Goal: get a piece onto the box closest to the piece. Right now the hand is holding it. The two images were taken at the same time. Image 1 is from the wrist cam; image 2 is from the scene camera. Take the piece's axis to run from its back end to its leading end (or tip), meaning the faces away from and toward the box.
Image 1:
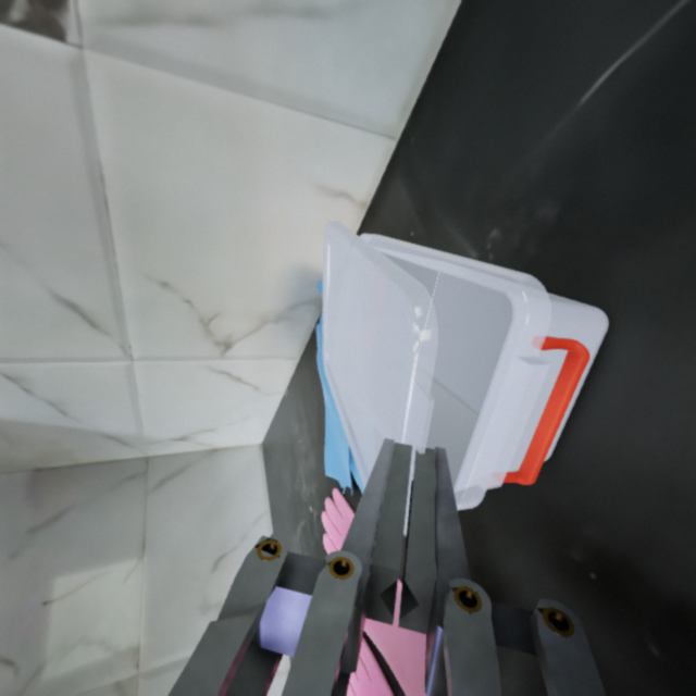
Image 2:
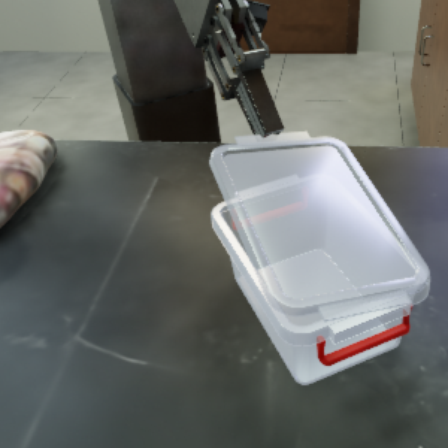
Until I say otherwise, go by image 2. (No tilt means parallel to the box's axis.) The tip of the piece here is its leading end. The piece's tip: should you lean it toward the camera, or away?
toward

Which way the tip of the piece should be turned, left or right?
It should be turned to the right.

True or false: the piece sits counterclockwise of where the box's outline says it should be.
False.

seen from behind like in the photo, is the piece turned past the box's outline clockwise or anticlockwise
clockwise

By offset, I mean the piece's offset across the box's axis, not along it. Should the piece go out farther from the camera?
No

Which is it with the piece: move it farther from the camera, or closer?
Move it closer to the camera, 2 mm.

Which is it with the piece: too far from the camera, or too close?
Too far from the camera, 2 mm.
